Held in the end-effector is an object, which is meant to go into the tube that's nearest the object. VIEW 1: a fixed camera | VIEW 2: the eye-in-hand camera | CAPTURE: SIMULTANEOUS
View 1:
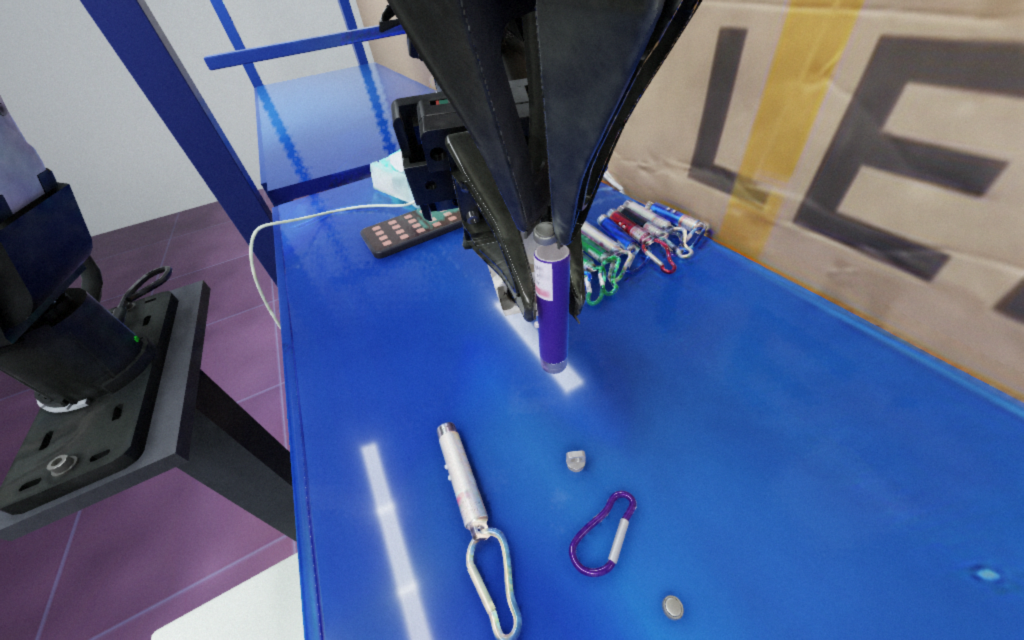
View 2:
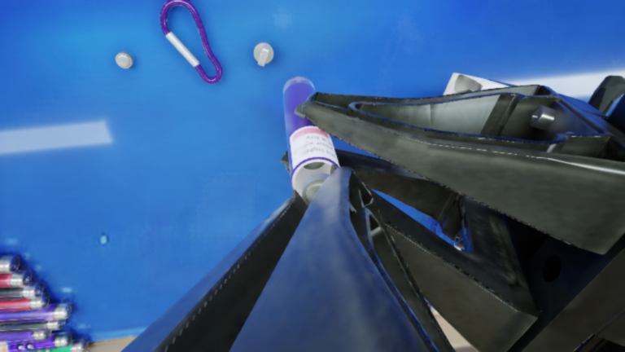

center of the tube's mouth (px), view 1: (551, 252)
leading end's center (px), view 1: (546, 236)
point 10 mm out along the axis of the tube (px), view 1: (550, 226)
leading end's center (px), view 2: (321, 189)
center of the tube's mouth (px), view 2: (316, 180)
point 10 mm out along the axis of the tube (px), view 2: (321, 204)
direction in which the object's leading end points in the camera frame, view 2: [0.11, -0.46, 0.88]
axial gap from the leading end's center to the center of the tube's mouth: 0.65 cm
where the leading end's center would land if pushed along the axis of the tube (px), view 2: (318, 174)
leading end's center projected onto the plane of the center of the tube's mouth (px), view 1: (546, 252)
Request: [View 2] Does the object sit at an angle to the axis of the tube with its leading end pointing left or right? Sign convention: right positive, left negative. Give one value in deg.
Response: 11
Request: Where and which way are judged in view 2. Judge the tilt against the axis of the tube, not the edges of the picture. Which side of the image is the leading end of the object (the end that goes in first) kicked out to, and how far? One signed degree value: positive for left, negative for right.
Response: -11°
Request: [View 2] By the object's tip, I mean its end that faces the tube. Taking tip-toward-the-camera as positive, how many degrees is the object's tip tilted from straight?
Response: -8 degrees
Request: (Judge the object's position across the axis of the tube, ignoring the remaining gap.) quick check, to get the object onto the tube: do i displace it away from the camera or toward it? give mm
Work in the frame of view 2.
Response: away from the camera, 1.6 mm
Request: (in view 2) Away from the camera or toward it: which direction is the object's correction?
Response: Away from the camera.
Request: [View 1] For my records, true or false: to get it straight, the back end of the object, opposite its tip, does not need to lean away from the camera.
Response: False
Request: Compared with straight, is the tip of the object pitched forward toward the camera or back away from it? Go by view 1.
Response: The tip is pitched back away from the camera.
